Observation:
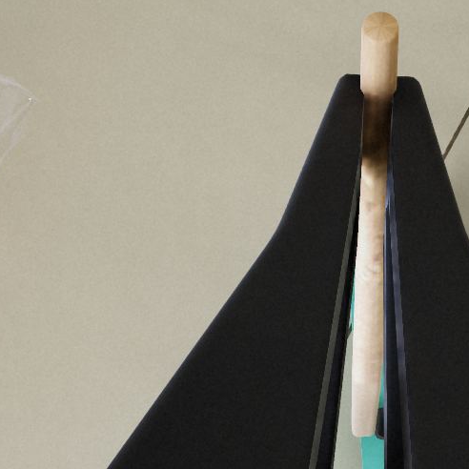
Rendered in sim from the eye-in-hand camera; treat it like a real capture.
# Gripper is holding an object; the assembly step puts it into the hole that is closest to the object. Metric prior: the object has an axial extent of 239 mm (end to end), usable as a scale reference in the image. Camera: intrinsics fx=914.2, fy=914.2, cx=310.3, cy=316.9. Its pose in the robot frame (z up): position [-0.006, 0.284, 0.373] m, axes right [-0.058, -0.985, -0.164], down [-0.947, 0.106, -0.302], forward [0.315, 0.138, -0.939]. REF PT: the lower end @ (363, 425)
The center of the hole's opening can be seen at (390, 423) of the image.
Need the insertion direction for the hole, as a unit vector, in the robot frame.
[0.00, 0.00, -1.00]
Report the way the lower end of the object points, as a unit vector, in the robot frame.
[0.00, 0.12, -0.99]
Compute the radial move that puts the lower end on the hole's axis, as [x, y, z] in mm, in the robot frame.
[0.6, -9.8, 0.0]
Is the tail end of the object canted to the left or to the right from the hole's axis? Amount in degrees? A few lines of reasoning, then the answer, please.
Lower end at (363, 425)
50 mm back along its center line: (364, 394)
If it were straight, that would be at (345, 395)
The difference has a component of 18.8 px to the right
At about 3.16 px/mm, that's 18.8 / 3.16 = 5.9 mm
Its tail end leans asin(5.9 / 50) = 7° that way, so its lower end points to the left
Answer: Right, 7°
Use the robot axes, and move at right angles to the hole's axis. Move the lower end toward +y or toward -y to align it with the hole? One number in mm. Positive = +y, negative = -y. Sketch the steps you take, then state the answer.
Move to the right ≈ 9.7 mm, along [-0.06, -1.00, 0.00]
Move toward the bottom of the picture ≈ -1.2 mm, along [-1.00, 0.06, 0.00]
y: 9.7 × -1.0 + -1.2 × 0.06 = -9.8 mm
Answer: -9.8
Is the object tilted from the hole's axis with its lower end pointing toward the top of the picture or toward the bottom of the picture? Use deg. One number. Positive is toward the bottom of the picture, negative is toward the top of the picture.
0
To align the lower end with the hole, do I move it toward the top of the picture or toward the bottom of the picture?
Up
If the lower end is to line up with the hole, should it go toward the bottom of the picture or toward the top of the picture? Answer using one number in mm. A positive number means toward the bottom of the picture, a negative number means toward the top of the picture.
-1.2
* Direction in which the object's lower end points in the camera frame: [0.05, 0.31, 0.95]
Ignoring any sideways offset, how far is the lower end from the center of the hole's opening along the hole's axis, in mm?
Can't tell exactly when looking along the axis: about 0 to 23 mm. A look from the side would help.
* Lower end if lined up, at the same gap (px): (389, 421)
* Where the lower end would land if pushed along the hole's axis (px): (364, 427)
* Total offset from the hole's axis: 9.8 mm
